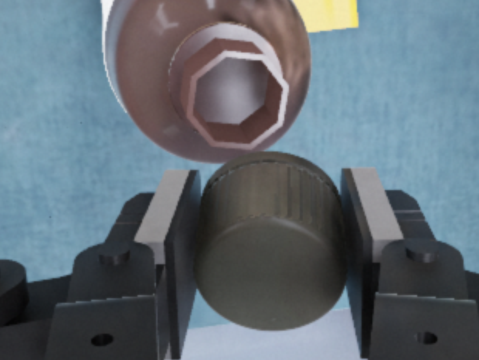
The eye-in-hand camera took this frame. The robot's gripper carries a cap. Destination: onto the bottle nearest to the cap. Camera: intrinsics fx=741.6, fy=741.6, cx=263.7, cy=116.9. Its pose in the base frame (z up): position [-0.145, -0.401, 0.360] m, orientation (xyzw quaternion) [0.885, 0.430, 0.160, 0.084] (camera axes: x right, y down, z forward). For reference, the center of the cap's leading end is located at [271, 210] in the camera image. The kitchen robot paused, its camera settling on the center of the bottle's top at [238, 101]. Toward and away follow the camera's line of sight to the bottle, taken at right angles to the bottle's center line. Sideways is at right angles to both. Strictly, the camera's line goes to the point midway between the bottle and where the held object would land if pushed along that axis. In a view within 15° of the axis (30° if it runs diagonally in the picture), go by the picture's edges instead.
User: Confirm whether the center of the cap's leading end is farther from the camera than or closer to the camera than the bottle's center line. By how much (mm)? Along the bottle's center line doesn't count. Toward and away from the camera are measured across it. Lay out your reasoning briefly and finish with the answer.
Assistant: Leading end at [271, 210], bottle at [238, 101]
Gap along the axis ≈ 27.9 mm
Pushed straight on, it lands at [246, 164]
Its miss has a component of 58.3 px farther from the camera
Scale that way ≈ 3.9 px/mm
Offset = 58.3 / 3.9 = 14.9 mm
Final answer: 14.9 mm farther

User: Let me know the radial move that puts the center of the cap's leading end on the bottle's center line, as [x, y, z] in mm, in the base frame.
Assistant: [-14.0, 8.1, 0.0]

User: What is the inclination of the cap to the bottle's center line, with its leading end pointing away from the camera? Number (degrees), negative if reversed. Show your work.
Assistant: Leading end at [271, 210]
10 mm back along its center line: [270, 244]
If it were straight, that would be at [282, 231]
The difference has a component of 6.5 px farther from the camera
At about 4.51 px/mm, that's 6.5 / 4.51 = 1.4 mm
Its back end leans asin(1.4 / 10) = 8° that way, so its leading end points closer to the camera
Final answer: -8

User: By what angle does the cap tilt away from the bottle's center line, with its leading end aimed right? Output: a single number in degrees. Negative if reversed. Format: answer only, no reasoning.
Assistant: 19

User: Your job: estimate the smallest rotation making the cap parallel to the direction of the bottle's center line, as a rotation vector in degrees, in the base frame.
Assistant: [-20, -6, 0]

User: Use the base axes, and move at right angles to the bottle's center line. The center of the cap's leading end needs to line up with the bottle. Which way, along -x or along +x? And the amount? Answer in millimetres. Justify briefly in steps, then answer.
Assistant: Move right ≈ 6.2 mm, along [0.13, 0.99, 0.00]
Move farther from the camera ≈ -15.0 mm, along [0.99, -0.13, 0.00]
x: 6.2 × 0.13 + -15.0 × 0.99 = -14.0 mm
Final answer: 14.0 mm -x

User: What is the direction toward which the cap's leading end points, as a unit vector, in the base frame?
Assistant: [-0.10, 0.35, -0.93]

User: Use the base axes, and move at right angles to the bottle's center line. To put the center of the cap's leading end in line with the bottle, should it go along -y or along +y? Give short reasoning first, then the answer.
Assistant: Move right ≈ 6.2 mm, along [0.13, 0.99, 0.00]
Move farther from the camera ≈ -15.0 mm, along [0.99, -0.13, 0.00]
y: 6.2 × 0.99 + -15.0 × -0.13 = 8.1 mm
Final answer: +y
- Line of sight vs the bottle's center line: 19°
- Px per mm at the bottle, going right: 4.2
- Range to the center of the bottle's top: 17.5 cm
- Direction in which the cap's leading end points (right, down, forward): [0.02, -0.55, 0.83]
